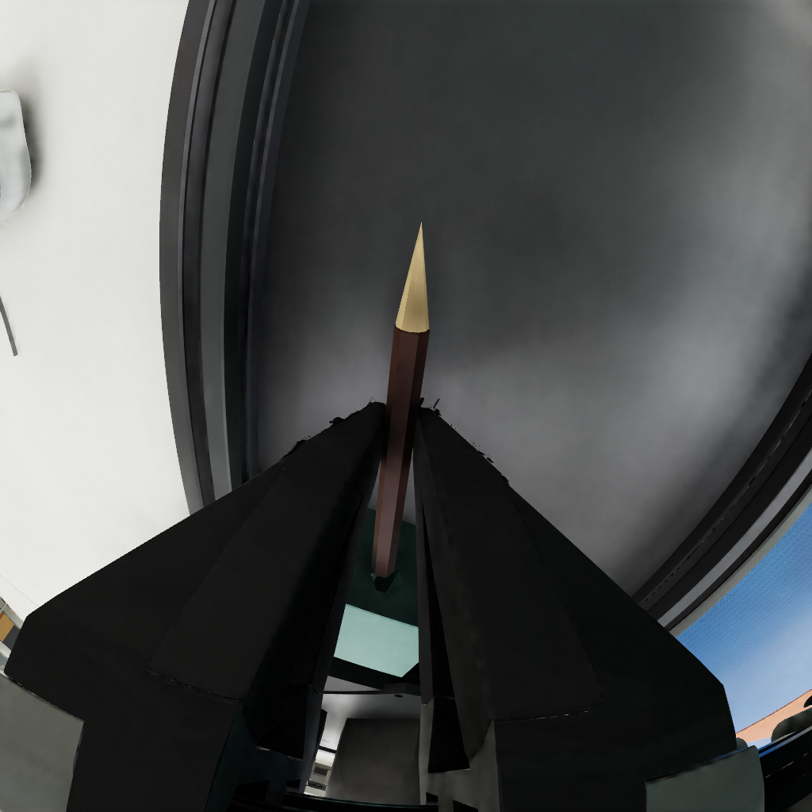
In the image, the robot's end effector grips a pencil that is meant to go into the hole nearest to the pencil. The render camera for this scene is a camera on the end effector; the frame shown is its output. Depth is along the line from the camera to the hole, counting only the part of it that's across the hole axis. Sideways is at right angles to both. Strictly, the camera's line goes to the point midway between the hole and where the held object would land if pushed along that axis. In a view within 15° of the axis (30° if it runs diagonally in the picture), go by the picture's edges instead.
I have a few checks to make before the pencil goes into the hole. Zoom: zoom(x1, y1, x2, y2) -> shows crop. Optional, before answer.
zoom(330, 500, 440, 610)
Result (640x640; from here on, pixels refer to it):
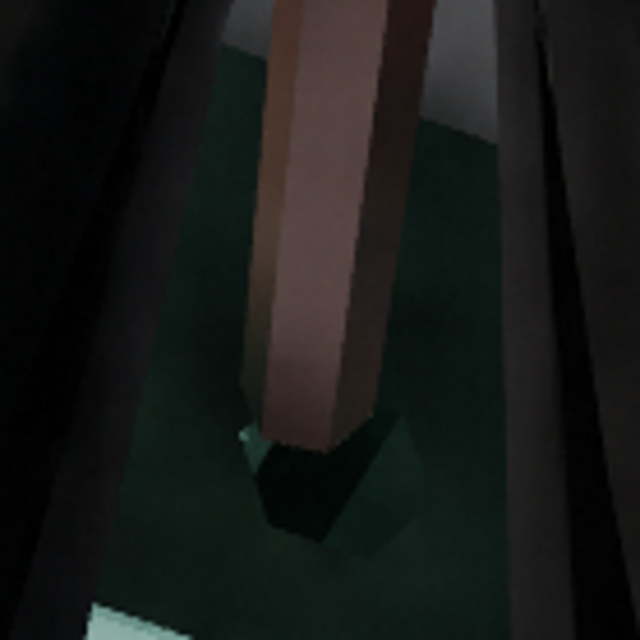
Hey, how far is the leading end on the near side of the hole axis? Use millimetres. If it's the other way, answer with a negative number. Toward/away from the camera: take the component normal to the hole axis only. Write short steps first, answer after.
Leading end at [306, 404], hole at [337, 467]
Gap along the axis ≈ 0.7 mm
Pushed straight in, it lands at [302, 410]
Its miss has a component of 33.2 px to the far side
Scale that way ≈ 15.67 px/mm
Offset = 33.2 / 15.67 = 2.1 mm
Answer: -2.1
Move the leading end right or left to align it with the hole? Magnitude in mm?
3.0 mm right
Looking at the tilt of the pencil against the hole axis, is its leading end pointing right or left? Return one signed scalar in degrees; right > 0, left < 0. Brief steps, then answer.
Leading end at [306, 404]
20 mm back along its center line: [338, 152]
If it were straight, that would be at [426, 183]
The difference has a component of 91.5 px left
At about 21.78 px/mm, that's 91.5 / 21.78 = 4.2 mm
Its back end leans asin(4.2 / 20) = 12° that way, so its leading end points right
Answer: 12
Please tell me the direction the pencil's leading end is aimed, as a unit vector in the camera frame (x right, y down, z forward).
[-0.11, 0.84, 0.53]
